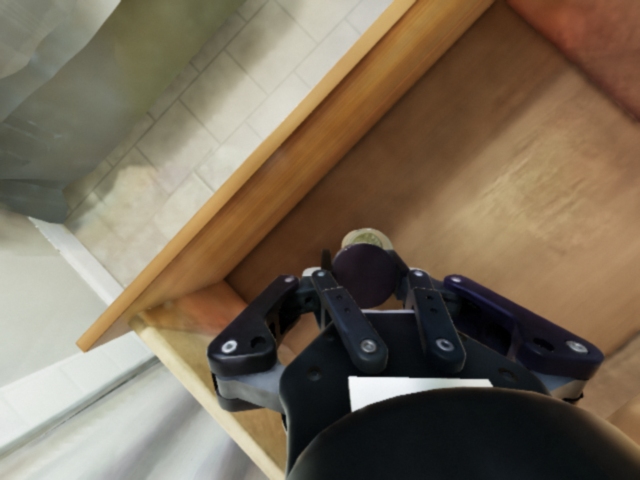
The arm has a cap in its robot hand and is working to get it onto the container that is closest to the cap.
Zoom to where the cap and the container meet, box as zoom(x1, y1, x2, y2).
zoom(290, 150, 440, 300)
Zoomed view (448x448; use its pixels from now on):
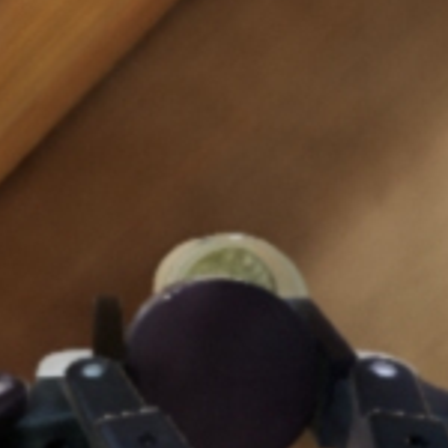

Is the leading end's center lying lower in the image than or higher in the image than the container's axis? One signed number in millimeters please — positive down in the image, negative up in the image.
+12.0

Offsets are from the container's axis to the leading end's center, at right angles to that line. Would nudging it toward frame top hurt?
No

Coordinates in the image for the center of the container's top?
x=237, y=308

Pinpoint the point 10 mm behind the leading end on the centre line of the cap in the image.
x=219, y=376

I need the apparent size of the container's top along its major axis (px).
143 px

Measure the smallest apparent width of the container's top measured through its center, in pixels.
137 px

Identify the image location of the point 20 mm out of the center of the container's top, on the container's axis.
x=249, y=315

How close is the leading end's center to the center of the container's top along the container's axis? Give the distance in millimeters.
Unclear from nearly end-on: roughly 14 to 33 mm. A look from the side would help.

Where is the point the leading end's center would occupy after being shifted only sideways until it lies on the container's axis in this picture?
x=252, y=317

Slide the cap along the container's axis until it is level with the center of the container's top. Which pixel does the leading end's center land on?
x=201, y=351
